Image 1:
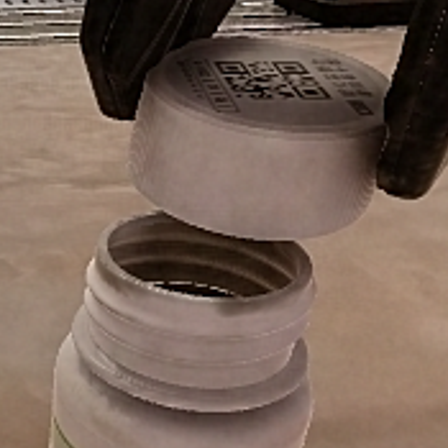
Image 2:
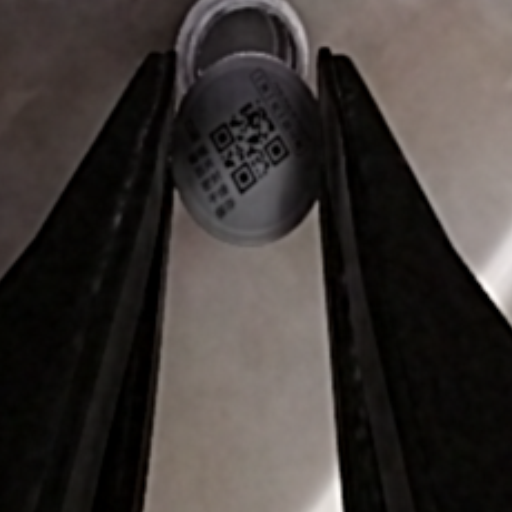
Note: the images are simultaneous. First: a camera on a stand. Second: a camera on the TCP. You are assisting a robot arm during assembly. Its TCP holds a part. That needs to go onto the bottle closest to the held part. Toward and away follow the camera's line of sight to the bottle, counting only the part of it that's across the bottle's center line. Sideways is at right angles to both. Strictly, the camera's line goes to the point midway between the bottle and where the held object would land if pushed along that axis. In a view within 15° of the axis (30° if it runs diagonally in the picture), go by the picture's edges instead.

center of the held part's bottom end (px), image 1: (242, 176)
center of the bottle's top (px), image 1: (201, 249)
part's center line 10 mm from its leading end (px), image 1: (266, 91)
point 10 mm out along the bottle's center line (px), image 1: (217, 159)
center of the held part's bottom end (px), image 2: (250, 137)
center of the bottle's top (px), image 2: (249, 62)
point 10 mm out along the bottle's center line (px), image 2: (254, 68)
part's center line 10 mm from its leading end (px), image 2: (249, 143)
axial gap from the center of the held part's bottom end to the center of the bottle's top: 4.6 mm
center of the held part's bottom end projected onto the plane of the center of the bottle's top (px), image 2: (247, 131)
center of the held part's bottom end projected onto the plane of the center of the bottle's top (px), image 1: (235, 213)
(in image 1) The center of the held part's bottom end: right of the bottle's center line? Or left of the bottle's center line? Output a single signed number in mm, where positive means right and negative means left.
2.8
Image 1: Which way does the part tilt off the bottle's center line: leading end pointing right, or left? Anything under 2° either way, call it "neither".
left
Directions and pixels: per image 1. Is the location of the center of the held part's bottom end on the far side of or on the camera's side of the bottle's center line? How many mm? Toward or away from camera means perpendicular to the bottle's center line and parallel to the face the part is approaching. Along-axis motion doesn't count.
far side, 10.7 mm
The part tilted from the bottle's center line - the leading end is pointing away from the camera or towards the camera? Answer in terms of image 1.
away
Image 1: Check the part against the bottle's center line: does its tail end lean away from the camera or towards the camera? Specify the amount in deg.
towards, 7°
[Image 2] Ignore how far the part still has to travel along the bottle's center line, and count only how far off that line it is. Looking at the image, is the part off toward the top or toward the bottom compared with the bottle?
It's off toward the bottom of the image.
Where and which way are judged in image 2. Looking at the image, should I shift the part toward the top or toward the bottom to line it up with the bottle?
Shift it toward the top of the image.
